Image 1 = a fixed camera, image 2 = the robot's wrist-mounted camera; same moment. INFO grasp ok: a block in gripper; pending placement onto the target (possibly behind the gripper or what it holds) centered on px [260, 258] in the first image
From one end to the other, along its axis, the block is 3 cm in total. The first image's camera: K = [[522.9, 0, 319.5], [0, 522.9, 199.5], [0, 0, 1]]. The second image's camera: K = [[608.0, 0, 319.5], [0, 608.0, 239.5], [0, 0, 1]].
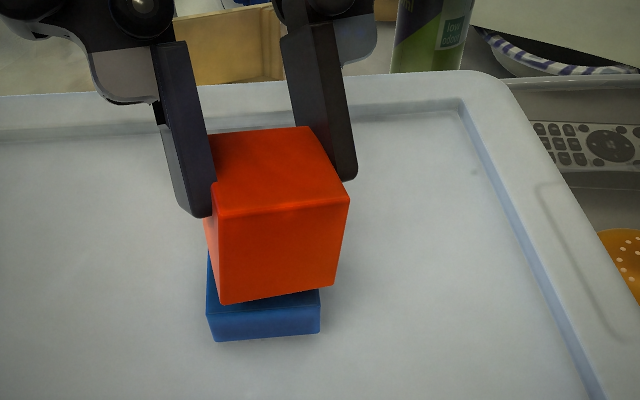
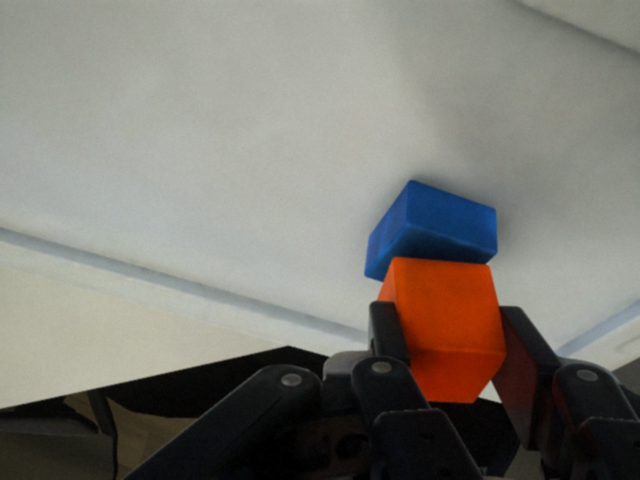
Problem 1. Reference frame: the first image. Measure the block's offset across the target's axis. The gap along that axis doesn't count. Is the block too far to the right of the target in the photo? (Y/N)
Y
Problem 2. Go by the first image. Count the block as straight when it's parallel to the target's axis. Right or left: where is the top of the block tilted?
right
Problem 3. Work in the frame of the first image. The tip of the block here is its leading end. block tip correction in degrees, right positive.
7
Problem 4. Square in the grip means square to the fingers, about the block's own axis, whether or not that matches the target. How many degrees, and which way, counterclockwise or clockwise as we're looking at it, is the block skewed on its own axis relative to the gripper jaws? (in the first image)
8 degrees clockwise
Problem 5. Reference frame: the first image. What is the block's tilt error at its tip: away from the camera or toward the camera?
The tip is off by 7° toward the camera.
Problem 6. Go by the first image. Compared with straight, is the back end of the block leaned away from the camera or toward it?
Away from the camera
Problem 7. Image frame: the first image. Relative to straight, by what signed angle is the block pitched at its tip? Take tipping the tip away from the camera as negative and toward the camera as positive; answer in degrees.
+7°
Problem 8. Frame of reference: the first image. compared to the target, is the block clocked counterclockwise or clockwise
counterclockwise
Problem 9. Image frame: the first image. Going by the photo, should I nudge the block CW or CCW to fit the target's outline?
Nudge it 11° CW.
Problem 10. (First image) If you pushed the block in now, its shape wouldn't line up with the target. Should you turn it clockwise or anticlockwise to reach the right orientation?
Turn it clockwise.
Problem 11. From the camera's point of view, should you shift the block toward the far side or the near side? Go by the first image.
The far side
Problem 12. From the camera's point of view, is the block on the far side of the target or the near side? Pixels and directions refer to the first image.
The near side
